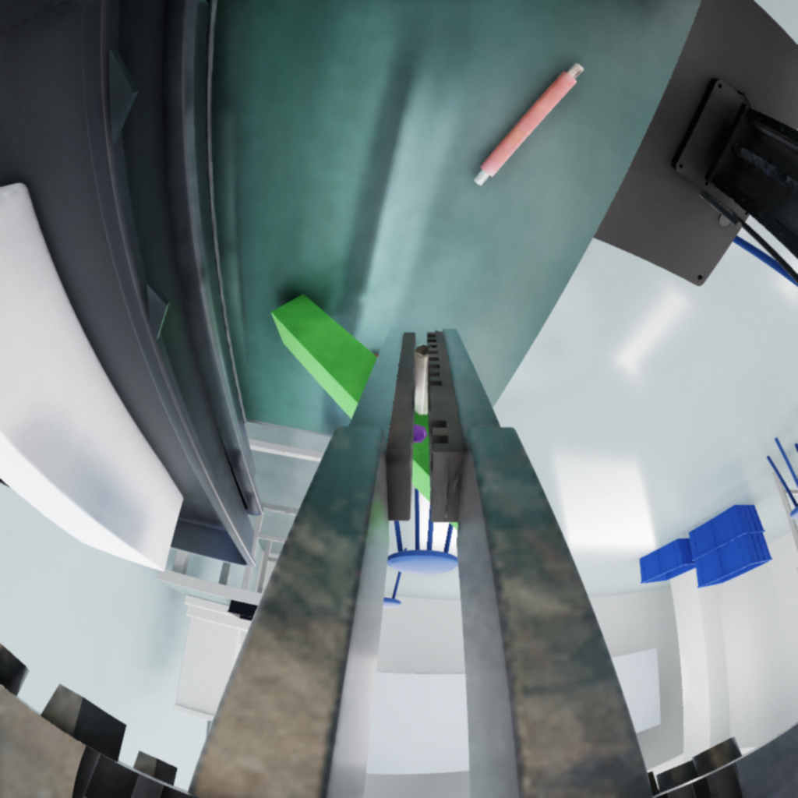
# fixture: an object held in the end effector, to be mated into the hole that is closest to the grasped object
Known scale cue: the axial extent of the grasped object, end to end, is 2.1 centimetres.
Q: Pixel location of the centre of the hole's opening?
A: [415, 433]

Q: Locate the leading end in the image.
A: [422, 408]

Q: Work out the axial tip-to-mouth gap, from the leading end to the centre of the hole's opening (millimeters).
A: 5.9 mm

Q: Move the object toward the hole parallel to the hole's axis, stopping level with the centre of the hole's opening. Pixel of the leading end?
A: [423, 422]

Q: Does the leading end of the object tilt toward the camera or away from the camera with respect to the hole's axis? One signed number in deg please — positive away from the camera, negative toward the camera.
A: 1

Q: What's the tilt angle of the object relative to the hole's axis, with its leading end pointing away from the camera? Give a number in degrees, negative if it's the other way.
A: 1

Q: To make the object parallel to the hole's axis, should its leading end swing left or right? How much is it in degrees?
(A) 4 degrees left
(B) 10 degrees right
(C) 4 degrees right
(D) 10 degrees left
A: C

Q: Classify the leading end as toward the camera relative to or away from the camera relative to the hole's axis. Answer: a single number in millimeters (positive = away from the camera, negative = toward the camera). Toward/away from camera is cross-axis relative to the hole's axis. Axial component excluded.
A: 3.5

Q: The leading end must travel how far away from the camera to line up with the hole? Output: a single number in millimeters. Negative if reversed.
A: -3.5
